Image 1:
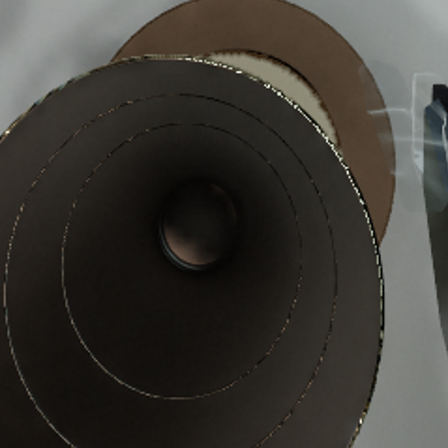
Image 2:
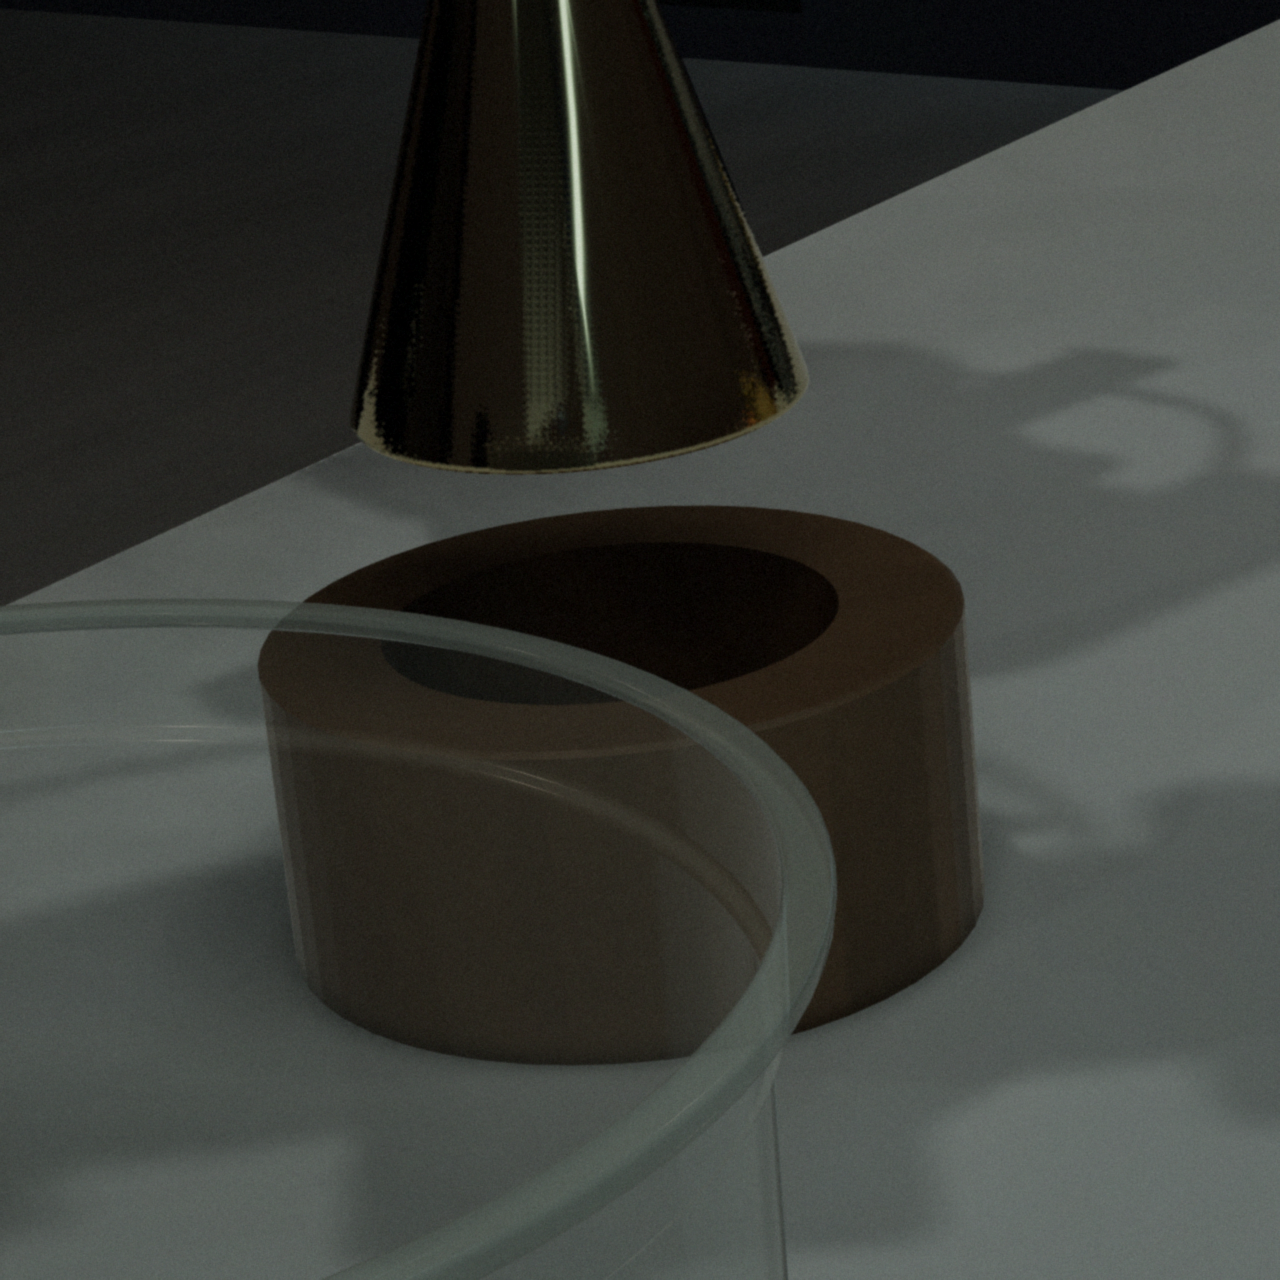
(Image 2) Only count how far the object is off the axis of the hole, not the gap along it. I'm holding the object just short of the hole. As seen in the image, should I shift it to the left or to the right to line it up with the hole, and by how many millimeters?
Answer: To the right, 1 mm
